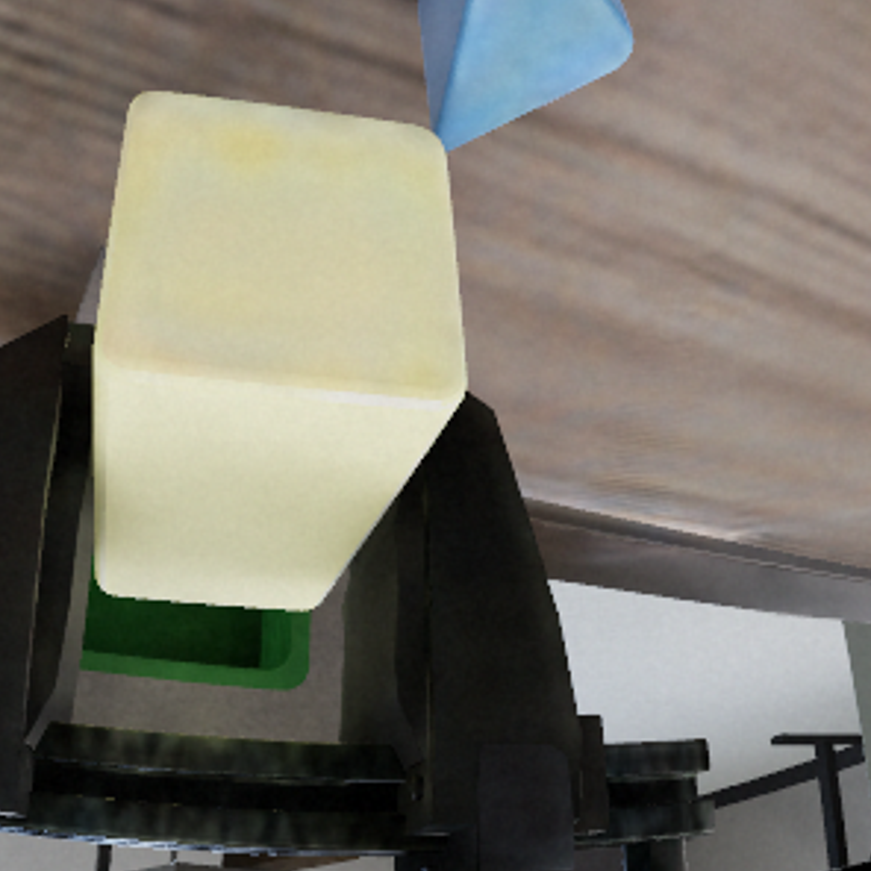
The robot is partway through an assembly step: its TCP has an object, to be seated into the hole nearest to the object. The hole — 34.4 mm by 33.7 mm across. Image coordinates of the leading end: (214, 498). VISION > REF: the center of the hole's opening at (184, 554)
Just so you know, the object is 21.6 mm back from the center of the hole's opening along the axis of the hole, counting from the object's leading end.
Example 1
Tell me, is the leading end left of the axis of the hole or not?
no
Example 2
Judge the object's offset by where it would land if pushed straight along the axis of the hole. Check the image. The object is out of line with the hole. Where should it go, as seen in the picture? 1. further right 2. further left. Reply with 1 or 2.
2
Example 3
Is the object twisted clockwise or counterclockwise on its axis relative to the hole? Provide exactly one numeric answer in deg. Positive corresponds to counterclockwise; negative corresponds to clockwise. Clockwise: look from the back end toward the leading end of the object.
1
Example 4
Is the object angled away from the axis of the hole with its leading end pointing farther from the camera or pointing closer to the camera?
farther
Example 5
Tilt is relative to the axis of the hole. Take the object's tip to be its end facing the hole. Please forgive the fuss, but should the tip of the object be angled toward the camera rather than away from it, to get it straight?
Yes
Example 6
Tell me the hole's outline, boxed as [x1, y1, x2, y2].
[60, 442, 295, 672]
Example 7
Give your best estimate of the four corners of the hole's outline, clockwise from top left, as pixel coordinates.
(88, 442), (295, 468), (290, 672), (60, 648)
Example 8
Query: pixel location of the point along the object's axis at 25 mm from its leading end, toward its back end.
(238, 417)
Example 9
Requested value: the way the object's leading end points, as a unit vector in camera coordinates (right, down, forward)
[-0.17, 0.52, 0.83]
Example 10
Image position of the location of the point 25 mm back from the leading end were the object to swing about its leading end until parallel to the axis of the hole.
(241, 403)
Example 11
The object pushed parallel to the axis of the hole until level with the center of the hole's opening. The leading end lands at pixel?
(197, 558)
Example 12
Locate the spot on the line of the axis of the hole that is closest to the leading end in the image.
(199, 493)
